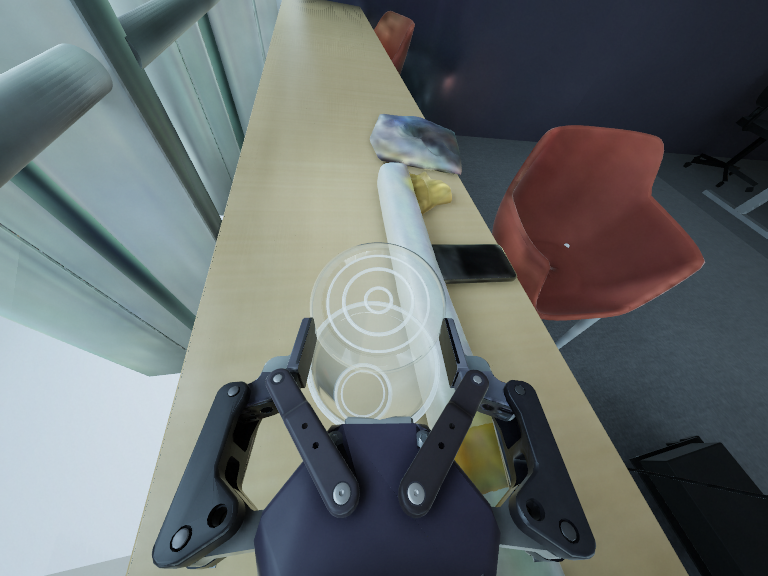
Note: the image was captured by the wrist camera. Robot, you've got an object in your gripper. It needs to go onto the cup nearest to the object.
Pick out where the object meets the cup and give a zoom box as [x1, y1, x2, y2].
[160, 150, 470, 460]
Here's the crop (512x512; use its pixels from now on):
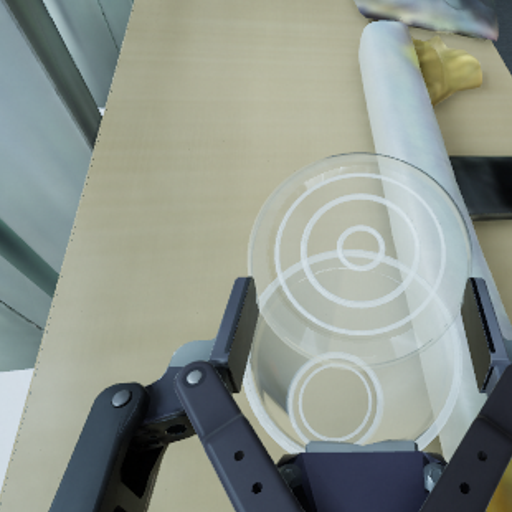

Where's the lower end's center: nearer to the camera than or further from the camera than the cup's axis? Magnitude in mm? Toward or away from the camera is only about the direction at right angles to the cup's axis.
Further, 34 mm

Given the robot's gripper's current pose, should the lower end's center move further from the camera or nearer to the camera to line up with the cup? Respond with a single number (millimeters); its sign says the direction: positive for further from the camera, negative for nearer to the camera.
-34

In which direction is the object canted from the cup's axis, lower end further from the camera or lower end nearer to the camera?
Further

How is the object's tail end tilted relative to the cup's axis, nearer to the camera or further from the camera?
Nearer
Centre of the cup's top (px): (356, 342)
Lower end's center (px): (360, 253)
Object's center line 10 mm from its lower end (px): (361, 246)
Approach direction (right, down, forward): [-0.14, 0.56, 0.82]
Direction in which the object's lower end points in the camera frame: [-0.03, 0.37, 0.93]
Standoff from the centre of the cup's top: 15 mm
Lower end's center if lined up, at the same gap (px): (360, 330)
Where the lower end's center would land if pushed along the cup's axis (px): (356, 269)
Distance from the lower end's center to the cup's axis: 35 mm
